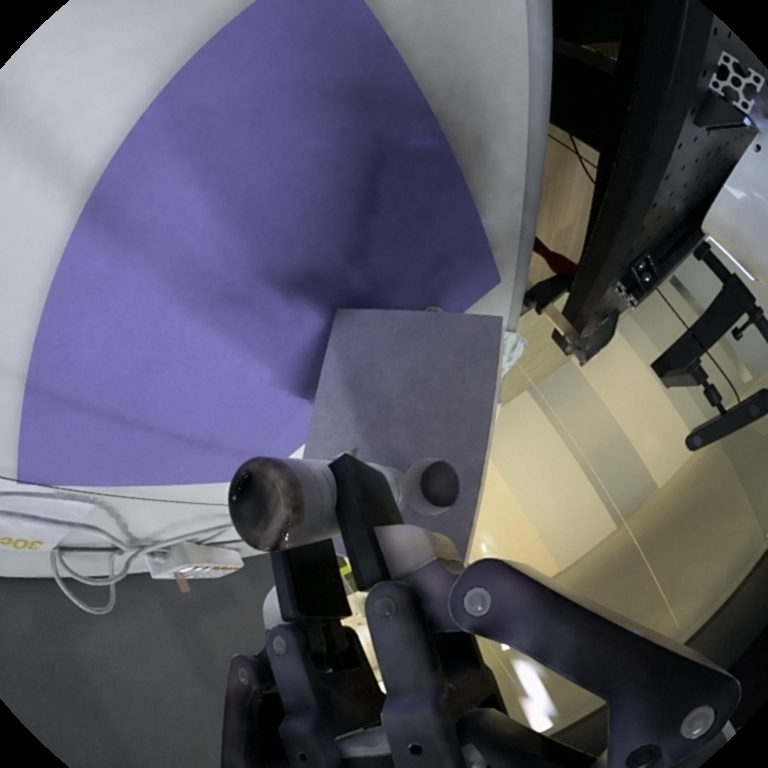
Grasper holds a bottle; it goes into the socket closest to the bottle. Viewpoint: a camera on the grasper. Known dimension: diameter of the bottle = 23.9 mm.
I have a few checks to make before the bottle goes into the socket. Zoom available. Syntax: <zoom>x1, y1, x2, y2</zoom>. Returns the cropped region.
<zoom>210, 310, 480, 580</zoom>
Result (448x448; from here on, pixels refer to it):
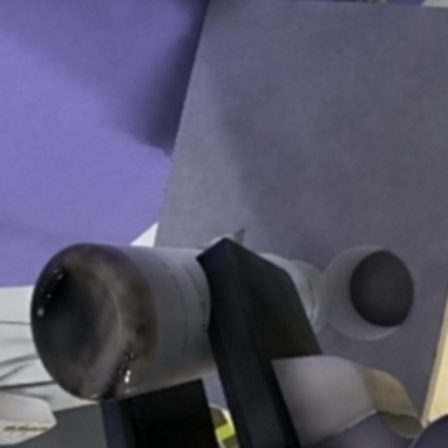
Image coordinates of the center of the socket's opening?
(365, 292)
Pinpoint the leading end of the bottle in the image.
(295, 300)
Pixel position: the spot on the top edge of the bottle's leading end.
(295, 260)
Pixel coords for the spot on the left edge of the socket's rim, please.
(319, 293)
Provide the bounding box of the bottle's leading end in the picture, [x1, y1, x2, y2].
[259, 260, 333, 339]
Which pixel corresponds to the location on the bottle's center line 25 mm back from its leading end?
(249, 306)
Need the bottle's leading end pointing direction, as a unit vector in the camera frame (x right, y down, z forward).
[0.41, 0.23, 0.88]
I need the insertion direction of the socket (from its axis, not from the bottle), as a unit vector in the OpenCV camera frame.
[0.33, 0.25, 0.91]
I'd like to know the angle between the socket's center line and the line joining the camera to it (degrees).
12
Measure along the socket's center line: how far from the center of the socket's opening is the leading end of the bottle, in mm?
Hard to tell from nearly end-on: probably 8 to 25 mm. A look from the side would settle it.
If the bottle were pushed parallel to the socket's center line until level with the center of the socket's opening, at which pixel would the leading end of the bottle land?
(312, 297)
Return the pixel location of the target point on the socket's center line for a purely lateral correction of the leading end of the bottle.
(353, 295)
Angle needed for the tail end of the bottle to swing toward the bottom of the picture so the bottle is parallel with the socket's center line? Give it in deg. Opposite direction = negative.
-1
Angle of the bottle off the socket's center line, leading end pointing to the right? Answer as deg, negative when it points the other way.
5
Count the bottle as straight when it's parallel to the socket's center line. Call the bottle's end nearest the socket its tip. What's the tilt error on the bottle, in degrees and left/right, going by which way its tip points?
5° right
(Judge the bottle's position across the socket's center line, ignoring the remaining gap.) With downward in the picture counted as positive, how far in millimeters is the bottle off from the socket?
+1.4 mm
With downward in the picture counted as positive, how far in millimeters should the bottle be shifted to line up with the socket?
-1.4 mm
